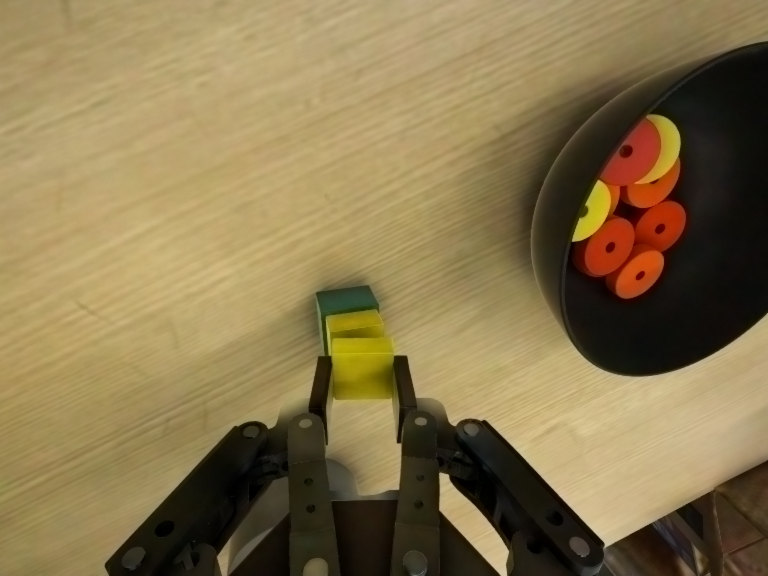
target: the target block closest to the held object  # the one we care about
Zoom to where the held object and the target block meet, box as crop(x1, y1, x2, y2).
crop(260, 270, 420, 430)
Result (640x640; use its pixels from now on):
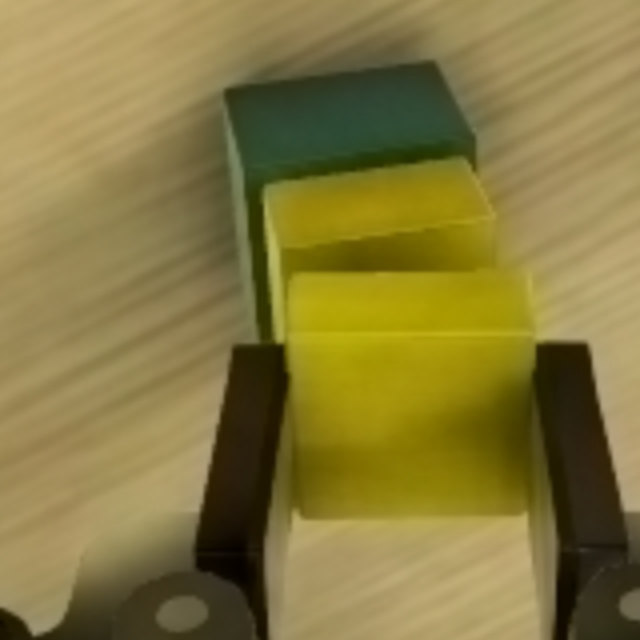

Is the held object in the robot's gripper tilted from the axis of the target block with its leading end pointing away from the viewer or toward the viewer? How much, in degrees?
7° toward

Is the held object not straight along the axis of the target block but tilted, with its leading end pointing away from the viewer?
No

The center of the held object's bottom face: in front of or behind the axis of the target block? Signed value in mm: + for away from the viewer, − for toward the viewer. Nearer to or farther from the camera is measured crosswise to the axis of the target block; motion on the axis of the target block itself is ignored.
-4.9

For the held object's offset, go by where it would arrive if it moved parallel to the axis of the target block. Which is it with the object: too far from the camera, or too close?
Too close to the camera, 4.9 mm.
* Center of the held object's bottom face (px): (411, 364)
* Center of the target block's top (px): (395, 339)
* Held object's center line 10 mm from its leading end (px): (411, 427)
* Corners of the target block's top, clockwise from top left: (278, 249), (500, 216), (501, 420), (294, 457)
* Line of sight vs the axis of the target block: 37°
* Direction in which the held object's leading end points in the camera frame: [-0.04, -0.60, 0.80]

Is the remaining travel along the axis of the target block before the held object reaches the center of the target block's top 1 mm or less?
No
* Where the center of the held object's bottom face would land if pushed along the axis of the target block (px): (391, 307)
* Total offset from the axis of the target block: 5.0 mm
